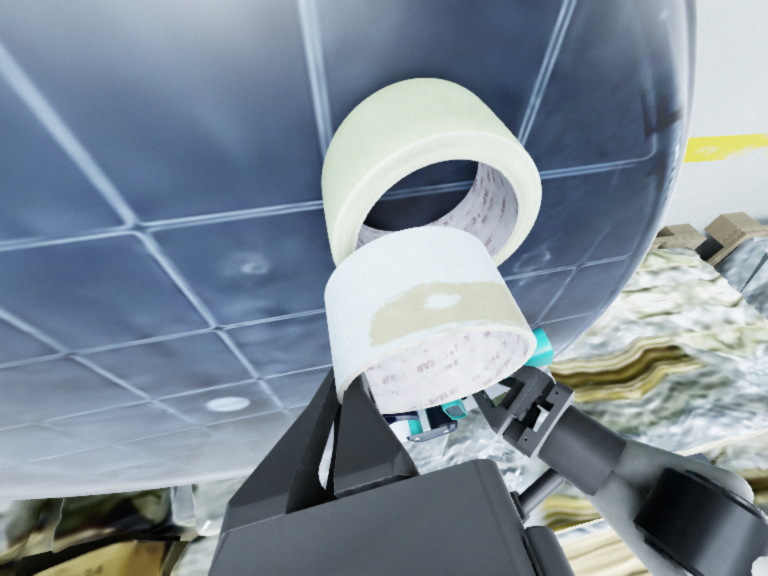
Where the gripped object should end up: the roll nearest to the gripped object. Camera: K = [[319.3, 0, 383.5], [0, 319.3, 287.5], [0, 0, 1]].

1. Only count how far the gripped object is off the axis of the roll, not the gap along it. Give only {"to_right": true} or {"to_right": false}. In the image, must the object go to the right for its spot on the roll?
{"to_right": true}

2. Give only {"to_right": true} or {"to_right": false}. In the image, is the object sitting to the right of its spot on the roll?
{"to_right": false}

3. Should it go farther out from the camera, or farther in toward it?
Farther in toward the camera, 22 mm.

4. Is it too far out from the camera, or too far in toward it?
Too far out from the camera, 22 mm.

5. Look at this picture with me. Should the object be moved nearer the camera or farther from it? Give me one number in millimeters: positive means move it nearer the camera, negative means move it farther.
+22 mm
